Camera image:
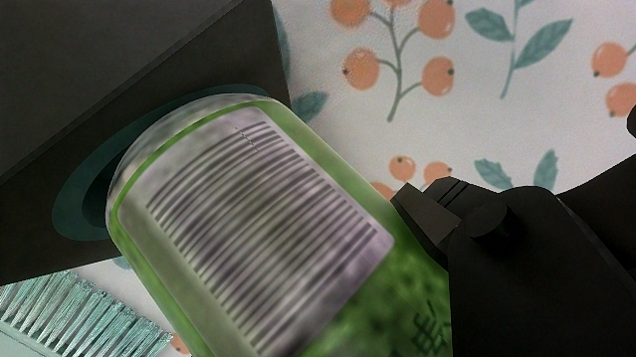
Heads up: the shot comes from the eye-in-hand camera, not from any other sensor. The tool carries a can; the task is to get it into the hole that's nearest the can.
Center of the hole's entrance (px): (189, 167)
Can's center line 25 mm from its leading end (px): (258, 221)
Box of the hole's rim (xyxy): [81, 99, 261, 227]
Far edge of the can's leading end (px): (227, 190)
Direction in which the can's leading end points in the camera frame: [-0.69, -0.68, 0.24]
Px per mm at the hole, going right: 3.3
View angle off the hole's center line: 68°
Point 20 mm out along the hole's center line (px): (229, 213)
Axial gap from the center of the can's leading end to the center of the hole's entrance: 4.6 mm
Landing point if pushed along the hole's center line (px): (195, 150)
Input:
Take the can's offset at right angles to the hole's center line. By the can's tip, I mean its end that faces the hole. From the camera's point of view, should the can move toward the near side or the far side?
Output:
Toward the far side.
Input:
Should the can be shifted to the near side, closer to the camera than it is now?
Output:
No
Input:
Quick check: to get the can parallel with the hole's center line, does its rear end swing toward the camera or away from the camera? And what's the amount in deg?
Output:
11° away
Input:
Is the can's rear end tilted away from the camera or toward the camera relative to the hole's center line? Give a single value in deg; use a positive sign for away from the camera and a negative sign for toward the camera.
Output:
-11
